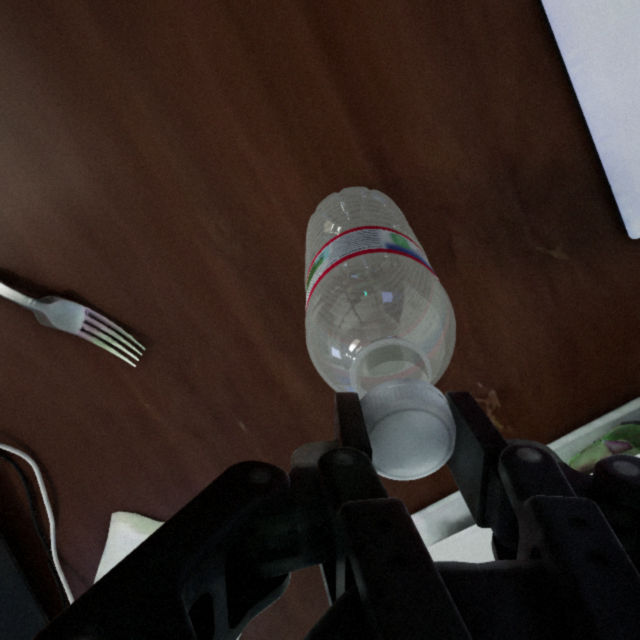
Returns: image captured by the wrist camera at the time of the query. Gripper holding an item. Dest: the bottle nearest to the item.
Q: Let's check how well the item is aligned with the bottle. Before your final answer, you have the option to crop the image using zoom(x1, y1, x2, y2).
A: zoom(280, 270, 510, 500)
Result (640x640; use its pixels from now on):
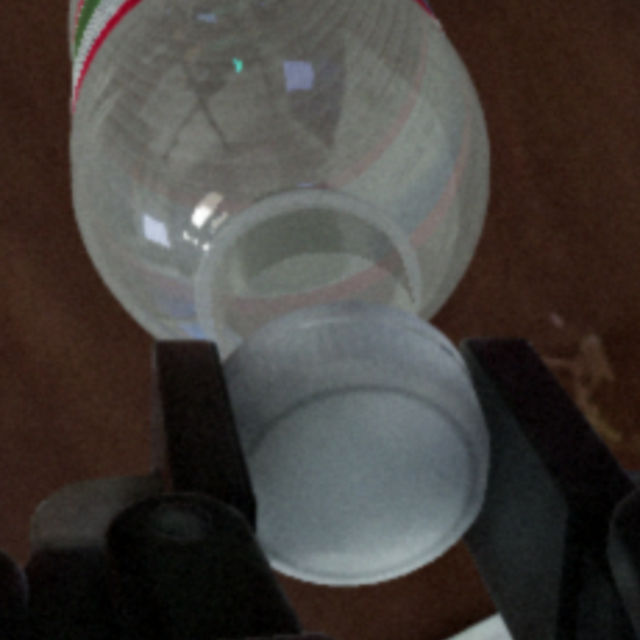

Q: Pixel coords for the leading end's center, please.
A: (338, 414)

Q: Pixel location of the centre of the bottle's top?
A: (319, 338)

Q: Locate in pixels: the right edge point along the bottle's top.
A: (418, 315)

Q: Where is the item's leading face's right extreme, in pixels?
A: (471, 383)

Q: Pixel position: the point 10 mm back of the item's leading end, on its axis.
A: (354, 474)

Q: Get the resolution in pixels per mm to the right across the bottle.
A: 8.1

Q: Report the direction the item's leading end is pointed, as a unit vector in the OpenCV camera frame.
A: [-0.03, -0.44, 0.90]

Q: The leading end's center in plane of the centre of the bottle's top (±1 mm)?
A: no

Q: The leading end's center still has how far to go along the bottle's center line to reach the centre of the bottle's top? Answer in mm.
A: 27.3 mm

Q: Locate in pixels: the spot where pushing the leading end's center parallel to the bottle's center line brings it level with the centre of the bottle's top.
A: (306, 284)

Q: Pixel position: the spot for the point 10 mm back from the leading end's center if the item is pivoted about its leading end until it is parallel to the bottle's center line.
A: (352, 472)

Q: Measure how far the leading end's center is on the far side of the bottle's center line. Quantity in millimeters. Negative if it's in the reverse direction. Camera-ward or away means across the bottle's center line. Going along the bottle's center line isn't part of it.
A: -8.1
